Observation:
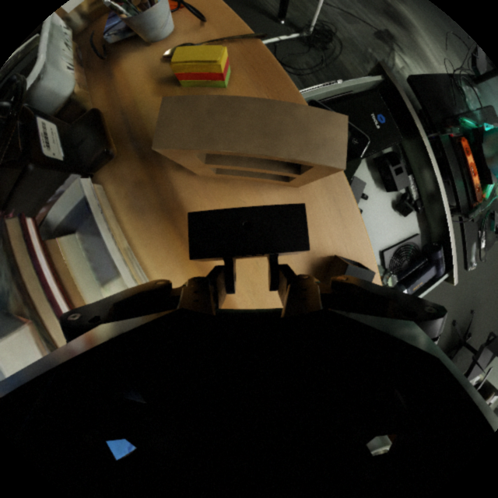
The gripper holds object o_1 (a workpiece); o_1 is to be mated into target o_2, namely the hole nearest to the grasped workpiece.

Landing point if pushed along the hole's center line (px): (252, 162)
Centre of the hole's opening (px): (252, 163)

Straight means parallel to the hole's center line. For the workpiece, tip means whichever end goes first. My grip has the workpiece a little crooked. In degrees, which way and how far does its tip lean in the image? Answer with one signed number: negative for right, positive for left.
10.6°
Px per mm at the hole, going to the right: 1.4
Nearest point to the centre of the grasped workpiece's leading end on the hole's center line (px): (246, 213)
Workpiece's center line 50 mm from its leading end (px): (251, 285)

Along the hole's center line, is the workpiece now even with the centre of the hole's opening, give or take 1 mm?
No

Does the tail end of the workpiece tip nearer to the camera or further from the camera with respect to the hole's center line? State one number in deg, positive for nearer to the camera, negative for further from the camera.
17.1

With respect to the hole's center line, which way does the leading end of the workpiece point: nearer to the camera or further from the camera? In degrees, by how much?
Further, 17.1°
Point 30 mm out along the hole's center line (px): (247, 204)
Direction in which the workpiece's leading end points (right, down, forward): [-0.08, -0.99, 0.09]

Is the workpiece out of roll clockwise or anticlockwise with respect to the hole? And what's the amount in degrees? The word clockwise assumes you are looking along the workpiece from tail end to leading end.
Anticlockwise, 0.2°

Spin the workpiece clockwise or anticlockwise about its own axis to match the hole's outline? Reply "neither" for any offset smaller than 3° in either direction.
neither

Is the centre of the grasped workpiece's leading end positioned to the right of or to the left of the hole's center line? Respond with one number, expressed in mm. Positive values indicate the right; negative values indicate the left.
-0.1
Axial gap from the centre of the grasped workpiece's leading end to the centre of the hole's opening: 37.0 mm
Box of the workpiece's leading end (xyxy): [186, 203, 305, 223]

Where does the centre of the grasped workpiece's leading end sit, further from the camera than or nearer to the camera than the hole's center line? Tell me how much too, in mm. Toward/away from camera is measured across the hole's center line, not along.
Can't tell exactly from this view: somewhere between 7.0 mm nearer and 8.0 mm further. I'd look again from closer, or from another side.
